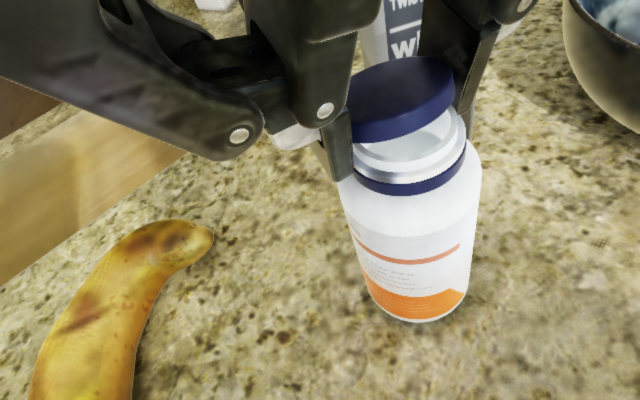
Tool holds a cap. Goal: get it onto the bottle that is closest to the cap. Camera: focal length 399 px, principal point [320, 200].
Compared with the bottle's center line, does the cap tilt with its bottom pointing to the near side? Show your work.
Bottom at [388, 106]
10 mm back along its center line: [380, 75]
If it were straight, that would be at [385, 78]
The difference has a component of 4.1 px to the far side
At about 2.09 px/mm, that's 4.1 / 2.09 = 2.0 mm
Its tail end leans asin(2.0 / 10) = 12° that way, so its bottom points to the near side
Final answer: yes
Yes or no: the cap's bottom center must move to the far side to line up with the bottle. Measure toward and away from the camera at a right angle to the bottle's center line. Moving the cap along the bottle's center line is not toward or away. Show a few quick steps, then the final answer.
Bottom at [388, 106], bottle at [401, 123]
Gap along the axis ≈ 6.1 mm
Pushed straight on, it lands at [390, 121]
Its miss has a component of 3.3 px to the far side
Scale that way ≈ 2.14 px/mm
Offset = 3.3 / 2.14 = 1.5 mm
Final answer: no
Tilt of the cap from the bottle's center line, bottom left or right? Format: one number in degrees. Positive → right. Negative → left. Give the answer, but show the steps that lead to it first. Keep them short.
Bottom at [388, 106]
10 mm back along its center line: [380, 75]
If it were straight, that would be at [385, 78]
The difference has a component of 5.1 px left
At about 3.57 px/mm, that's 5.1 / 3.57 = 1.4 mm
Its tail end leans asin(1.4 / 10) = 8° that way, so its bottom points right
Final answer: +8
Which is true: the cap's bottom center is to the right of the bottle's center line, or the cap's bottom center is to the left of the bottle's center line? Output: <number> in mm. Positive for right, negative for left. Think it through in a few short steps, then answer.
Bottom at [388, 106], bottle at [401, 123]
Gap along the axis ≈ 6.1 mm
Pushed straight on, it lands at [390, 121]
Its miss has a component of 10.9 px left
Scale that way ≈ 3.28 px/mm
Offset = 10.9 / 3.28 = 3.3 mm
Final answer: -3.3
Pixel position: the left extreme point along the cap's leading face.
[328, 123]
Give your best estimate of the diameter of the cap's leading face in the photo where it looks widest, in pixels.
131 px
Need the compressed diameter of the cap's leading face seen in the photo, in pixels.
59 px
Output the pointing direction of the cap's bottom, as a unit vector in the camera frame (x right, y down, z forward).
[0.35, 0.73, 0.58]
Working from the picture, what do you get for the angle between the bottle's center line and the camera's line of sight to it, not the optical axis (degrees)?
49°
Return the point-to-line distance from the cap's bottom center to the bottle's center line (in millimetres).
3.7 mm
